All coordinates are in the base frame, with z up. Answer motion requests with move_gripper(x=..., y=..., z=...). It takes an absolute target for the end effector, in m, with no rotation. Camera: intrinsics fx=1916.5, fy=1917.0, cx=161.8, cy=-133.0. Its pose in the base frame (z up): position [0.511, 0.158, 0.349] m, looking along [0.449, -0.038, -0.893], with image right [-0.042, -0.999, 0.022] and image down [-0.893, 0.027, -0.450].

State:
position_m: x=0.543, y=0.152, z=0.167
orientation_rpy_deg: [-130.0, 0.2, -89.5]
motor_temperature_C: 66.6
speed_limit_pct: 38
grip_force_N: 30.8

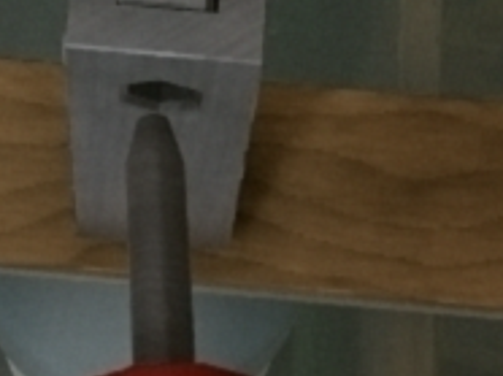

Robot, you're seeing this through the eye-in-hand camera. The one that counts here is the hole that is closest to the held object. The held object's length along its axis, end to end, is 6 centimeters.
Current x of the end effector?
0.543 m

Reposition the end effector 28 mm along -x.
move_gripper(x=0.515, y=0.152, z=0.167)
